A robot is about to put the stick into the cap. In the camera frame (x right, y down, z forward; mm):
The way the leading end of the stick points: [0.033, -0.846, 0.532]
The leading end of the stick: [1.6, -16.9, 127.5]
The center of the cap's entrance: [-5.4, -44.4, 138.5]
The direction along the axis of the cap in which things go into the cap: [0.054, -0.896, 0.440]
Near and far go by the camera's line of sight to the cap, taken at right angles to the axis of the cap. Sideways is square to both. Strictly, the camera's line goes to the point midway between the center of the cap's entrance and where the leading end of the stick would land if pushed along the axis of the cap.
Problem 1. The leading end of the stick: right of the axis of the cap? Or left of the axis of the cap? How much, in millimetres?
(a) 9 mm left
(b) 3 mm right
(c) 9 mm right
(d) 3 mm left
c
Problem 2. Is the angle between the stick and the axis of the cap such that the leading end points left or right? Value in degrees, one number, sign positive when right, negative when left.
-1
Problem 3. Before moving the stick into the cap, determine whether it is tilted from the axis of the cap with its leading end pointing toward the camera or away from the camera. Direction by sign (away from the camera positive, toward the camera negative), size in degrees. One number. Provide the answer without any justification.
6
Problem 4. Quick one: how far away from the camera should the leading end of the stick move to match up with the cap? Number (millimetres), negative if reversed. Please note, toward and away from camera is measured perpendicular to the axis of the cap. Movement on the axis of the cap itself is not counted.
-2
